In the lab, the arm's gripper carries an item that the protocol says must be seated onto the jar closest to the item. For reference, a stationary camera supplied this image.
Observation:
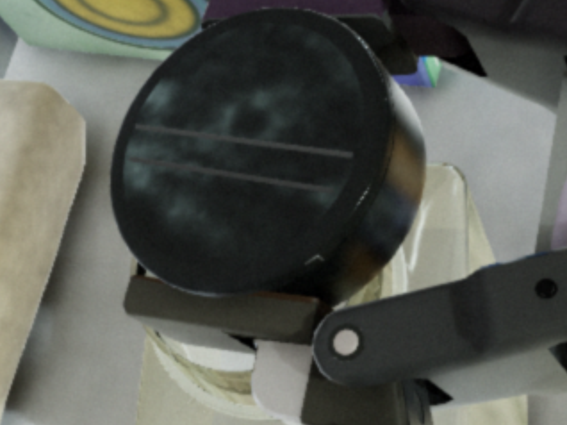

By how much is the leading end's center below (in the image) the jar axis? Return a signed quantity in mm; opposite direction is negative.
-9.0
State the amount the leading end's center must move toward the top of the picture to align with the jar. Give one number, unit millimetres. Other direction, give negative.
-9.0
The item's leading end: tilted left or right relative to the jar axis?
Right
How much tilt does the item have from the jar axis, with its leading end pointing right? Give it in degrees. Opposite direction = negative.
9
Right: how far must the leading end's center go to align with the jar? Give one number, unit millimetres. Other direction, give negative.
-11.4
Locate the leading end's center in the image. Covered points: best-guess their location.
(284, 184)
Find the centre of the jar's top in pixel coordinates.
(244, 255)
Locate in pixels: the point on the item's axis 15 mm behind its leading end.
(248, 151)
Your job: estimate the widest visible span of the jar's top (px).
251 px
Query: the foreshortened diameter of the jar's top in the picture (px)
220 px
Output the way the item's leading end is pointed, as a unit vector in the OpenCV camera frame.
[0.54, 0.39, 0.75]
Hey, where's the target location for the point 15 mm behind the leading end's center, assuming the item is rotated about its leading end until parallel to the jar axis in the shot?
(259, 148)
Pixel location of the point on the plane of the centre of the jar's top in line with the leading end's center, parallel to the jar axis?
(297, 203)
